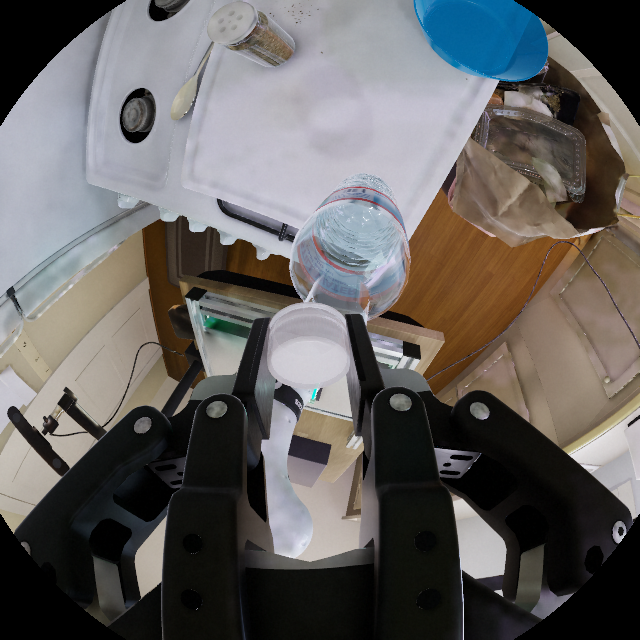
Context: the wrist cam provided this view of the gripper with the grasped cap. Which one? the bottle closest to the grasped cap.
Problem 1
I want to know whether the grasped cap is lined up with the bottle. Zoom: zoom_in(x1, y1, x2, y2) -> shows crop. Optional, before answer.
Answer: zoom_in(200, 230, 360, 390)
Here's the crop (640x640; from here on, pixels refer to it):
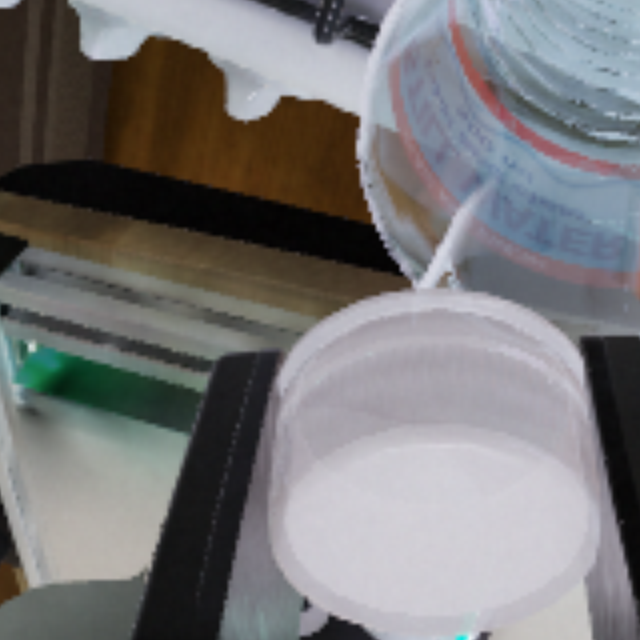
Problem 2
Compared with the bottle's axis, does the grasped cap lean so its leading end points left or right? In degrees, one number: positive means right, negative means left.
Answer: -15
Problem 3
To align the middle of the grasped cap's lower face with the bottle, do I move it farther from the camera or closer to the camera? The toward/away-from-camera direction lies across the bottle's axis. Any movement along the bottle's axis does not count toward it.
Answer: closer
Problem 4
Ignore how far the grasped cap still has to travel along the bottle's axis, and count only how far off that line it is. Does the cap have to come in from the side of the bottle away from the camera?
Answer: Yes
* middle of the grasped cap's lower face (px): [433, 415]
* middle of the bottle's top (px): [535, 360]
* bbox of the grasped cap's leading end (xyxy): [273, 287, 593, 519]
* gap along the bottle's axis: 8.2 mm
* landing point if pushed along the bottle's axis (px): [455, 357]
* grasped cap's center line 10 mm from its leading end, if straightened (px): [403, 497]
